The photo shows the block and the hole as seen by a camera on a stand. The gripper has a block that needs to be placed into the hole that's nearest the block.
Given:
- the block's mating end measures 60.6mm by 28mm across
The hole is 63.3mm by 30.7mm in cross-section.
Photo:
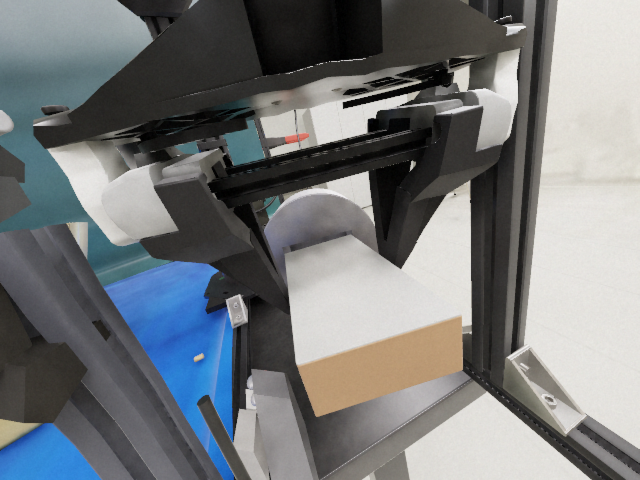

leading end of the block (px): (321, 258)
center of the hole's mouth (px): (320, 254)
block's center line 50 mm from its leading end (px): (336, 286)
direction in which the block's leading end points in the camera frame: [-0.19, -0.28, 0.94]
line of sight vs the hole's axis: 23°
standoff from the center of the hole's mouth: 5.7 mm
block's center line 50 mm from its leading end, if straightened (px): (327, 289)
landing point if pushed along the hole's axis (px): (321, 255)
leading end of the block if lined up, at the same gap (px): (321, 256)
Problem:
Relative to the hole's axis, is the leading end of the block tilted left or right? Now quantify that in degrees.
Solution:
left, 7°
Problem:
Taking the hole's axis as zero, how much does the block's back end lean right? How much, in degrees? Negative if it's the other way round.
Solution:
+7
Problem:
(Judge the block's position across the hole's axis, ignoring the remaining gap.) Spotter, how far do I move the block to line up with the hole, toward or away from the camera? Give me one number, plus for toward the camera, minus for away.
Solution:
+1.7 mm
